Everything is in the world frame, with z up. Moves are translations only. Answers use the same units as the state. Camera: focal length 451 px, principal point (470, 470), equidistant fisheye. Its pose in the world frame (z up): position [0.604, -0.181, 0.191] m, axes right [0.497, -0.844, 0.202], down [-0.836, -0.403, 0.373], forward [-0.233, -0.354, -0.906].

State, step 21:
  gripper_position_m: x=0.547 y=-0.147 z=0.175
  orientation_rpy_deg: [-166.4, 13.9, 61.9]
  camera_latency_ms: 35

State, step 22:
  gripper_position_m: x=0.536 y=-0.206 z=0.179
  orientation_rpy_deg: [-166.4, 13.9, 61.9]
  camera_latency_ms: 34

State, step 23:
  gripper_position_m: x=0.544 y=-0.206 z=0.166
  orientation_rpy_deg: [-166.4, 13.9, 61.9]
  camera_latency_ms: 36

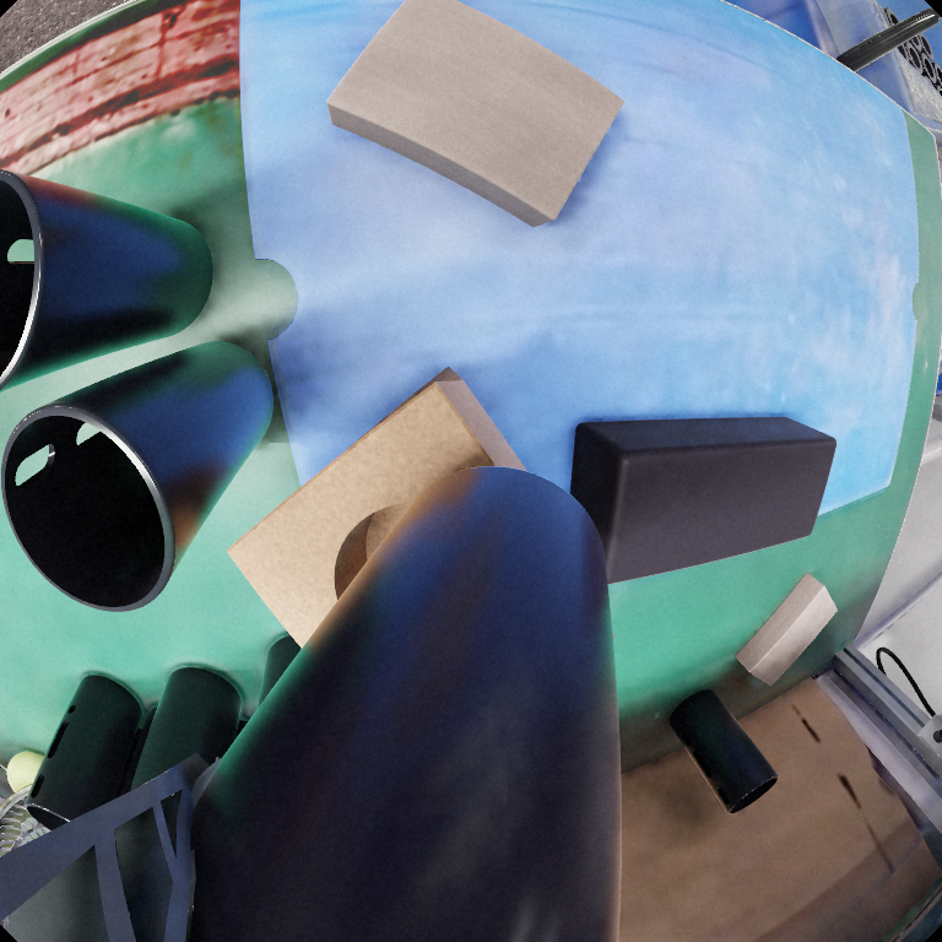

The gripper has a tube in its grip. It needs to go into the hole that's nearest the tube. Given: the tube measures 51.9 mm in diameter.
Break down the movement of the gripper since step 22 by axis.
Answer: x=0.008 y=0.000 z=-0.013

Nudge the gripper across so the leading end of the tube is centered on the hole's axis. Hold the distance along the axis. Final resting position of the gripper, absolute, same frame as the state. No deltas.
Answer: x=0.523 y=-0.195 z=0.162

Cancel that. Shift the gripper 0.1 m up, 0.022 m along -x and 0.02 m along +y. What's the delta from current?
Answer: x=-0.022 y=0.020 z=0.100

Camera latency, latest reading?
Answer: 36 ms
